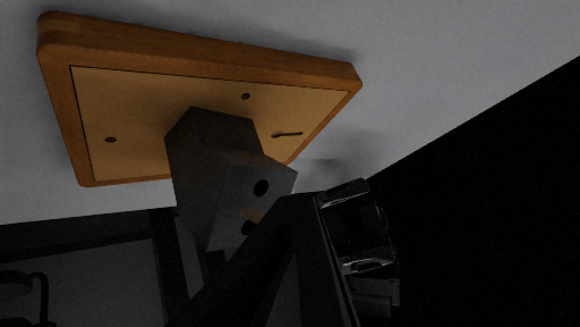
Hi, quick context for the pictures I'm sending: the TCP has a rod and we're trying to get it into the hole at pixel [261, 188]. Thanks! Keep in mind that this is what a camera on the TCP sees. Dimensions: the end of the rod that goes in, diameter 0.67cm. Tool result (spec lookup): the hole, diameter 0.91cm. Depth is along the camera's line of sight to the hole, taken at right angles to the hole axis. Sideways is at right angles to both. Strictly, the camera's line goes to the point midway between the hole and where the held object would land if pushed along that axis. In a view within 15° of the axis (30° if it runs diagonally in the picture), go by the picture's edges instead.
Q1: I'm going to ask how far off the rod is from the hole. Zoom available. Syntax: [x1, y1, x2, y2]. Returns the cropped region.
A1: [170, 170, 290, 290]
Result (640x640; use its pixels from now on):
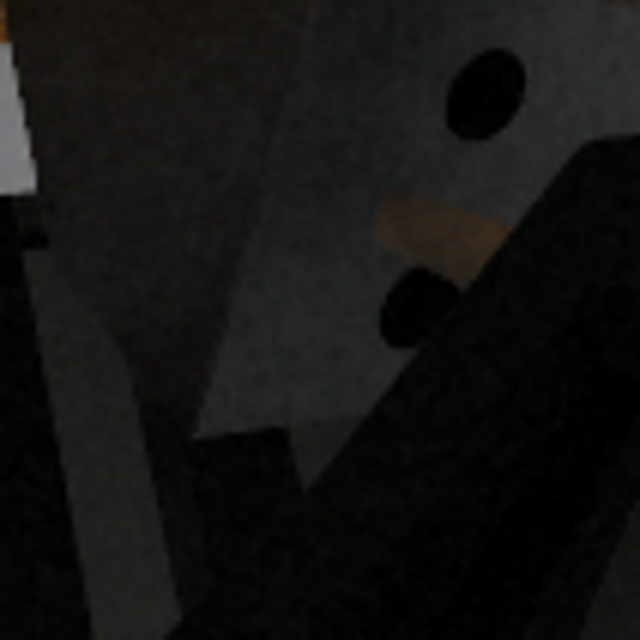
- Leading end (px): [396, 218]
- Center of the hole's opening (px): [486, 95]
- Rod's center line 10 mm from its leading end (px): [479, 254]
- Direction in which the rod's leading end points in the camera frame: [-0.77, -0.18, 0.61]
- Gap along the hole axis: 6.2 mm
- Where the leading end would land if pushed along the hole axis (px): [358, 185]
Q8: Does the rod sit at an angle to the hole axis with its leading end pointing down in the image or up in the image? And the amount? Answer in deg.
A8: Down, 12 degrees
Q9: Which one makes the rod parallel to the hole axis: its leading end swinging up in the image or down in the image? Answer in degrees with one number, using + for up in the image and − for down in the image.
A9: +12
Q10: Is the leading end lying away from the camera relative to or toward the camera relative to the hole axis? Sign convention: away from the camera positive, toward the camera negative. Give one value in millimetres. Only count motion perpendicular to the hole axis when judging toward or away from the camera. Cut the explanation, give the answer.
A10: -5.7
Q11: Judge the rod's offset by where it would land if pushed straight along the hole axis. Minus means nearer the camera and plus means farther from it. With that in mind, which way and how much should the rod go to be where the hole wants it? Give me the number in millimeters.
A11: +5.7 mm
